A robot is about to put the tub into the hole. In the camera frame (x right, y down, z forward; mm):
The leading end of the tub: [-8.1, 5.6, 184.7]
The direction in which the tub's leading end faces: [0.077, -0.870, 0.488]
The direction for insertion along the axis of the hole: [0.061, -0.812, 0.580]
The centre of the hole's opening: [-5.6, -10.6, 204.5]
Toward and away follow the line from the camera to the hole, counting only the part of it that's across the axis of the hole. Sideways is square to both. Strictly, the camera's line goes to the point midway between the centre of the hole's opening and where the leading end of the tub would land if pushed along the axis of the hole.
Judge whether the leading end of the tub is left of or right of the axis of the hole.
left
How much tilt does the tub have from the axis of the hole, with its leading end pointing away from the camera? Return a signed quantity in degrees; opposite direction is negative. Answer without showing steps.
-6.3
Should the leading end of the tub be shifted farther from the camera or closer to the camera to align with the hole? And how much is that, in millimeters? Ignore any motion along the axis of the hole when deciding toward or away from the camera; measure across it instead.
farther, 7 mm
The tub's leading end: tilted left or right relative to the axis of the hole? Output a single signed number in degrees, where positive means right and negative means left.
0.4
